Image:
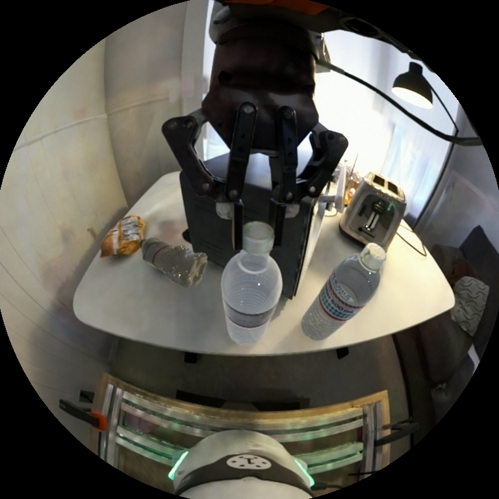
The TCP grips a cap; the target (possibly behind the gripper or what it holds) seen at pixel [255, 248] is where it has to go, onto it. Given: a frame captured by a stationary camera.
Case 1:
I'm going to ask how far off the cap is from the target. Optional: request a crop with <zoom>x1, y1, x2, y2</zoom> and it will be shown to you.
<zoom>210, 190, 310, 290</zoom>
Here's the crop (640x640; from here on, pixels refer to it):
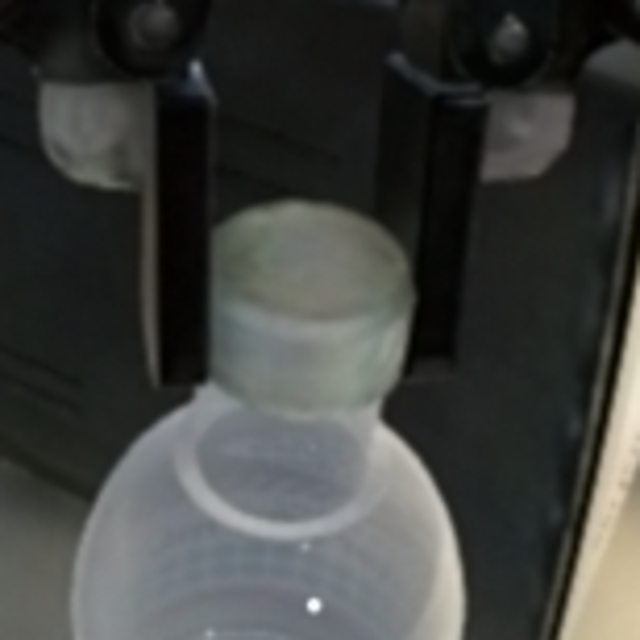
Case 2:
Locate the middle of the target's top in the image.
(290, 378)
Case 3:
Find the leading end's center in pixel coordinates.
(299, 345)
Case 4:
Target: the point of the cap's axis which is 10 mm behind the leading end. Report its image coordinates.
(306, 285)
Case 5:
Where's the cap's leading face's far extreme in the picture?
(306, 279)
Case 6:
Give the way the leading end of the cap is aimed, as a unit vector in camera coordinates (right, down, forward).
[-0.06, 0.72, 0.69]
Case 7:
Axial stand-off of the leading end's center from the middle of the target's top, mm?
2.6 mm
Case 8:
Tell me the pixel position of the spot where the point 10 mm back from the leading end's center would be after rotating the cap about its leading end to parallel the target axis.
(306, 285)
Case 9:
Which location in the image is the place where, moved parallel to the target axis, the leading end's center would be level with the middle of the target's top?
(297, 359)
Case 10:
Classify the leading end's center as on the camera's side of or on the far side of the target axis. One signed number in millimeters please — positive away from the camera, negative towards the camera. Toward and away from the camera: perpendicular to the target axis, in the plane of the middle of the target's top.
3.8
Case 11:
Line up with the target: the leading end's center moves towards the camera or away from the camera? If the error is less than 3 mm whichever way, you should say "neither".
towards
